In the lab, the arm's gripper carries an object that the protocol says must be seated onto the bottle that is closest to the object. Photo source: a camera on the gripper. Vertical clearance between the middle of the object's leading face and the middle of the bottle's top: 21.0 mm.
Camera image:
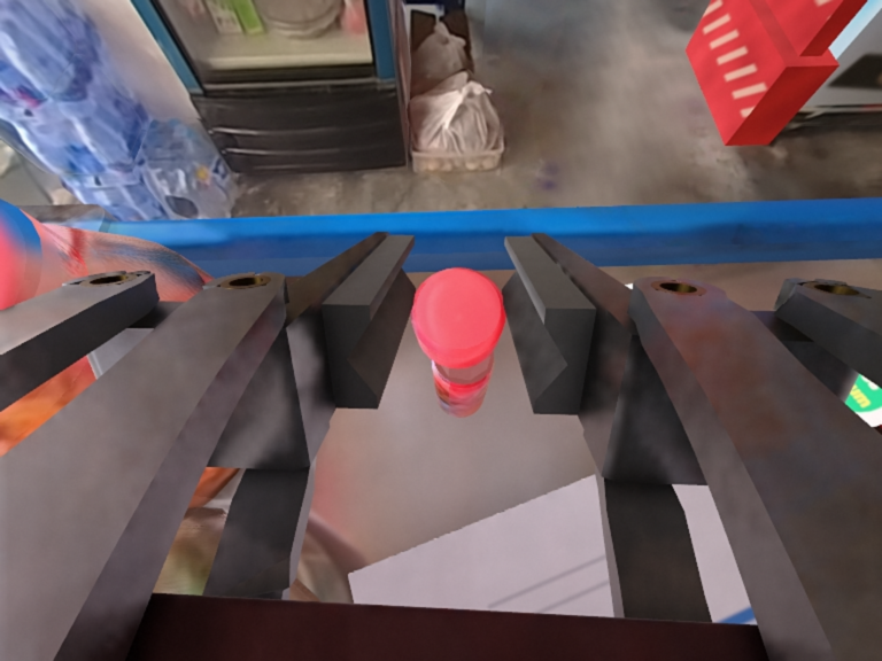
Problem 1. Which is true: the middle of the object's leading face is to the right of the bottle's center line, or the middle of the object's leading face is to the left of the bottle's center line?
left
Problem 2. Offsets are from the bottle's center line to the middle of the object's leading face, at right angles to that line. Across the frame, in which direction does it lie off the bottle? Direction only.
left
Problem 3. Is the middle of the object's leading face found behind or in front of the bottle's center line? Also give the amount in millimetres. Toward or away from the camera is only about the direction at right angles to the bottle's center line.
in front, 4.0 mm
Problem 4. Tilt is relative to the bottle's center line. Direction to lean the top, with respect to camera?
Away from the camera.
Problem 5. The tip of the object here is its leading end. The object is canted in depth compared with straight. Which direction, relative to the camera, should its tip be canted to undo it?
Toward the camera
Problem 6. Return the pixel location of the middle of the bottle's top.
(465, 339)
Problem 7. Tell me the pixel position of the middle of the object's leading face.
(457, 327)
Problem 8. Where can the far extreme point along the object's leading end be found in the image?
(460, 288)
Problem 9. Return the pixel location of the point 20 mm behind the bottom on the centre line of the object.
(458, 307)
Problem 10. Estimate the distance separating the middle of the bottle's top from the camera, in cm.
15.3 cm
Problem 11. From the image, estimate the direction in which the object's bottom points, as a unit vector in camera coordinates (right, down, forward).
[0.03, 0.28, 0.96]
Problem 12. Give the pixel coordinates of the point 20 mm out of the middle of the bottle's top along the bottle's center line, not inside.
(467, 318)
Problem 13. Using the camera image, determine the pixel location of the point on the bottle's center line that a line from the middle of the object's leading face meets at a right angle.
(467, 317)
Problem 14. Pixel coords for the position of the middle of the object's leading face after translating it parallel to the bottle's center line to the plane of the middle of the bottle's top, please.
(456, 348)
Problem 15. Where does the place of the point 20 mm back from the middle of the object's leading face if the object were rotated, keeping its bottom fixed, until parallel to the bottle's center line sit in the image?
(459, 299)
